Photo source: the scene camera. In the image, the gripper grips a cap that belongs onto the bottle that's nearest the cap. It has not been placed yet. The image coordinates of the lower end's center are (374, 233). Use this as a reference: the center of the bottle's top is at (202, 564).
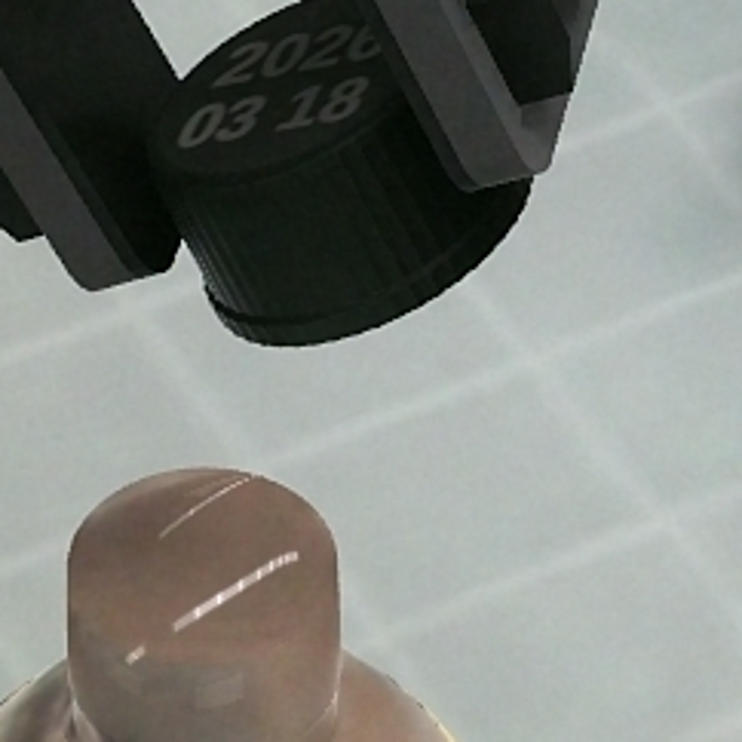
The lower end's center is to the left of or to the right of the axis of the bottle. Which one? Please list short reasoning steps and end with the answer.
Lower end at (374, 233), bottle at (202, 564)
Gap along the axis ≈ 41.4 mm
Pushed straight on, it lands at (373, 562)
Its miss has a component of 170.7 px right
Scale that way ≈ 10.9 px/mm
Offset = 170.7 / 10.9 = 15.7 mm
=> Right
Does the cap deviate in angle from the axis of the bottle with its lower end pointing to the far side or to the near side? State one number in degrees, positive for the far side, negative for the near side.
-11
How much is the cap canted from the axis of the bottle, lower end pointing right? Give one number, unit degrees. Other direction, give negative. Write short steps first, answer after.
Lower end at (374, 233)
10 mm back along its center line: (324, 143)
If it were straight, that would be at (374, 147)
The difference has a component of 50.2 px left
At about 11.81 px/mm, that's 50.2 / 11.81 = 4.3 mm
Its top leans asin(4.3 / 10) = 25° that way, so its lower end points right
=> +25
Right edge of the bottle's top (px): (339, 562)
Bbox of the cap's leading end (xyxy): [214, 122, 536, 349]
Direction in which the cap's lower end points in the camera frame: [0.39, 0.73, 0.56]
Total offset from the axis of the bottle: 15.7 mm
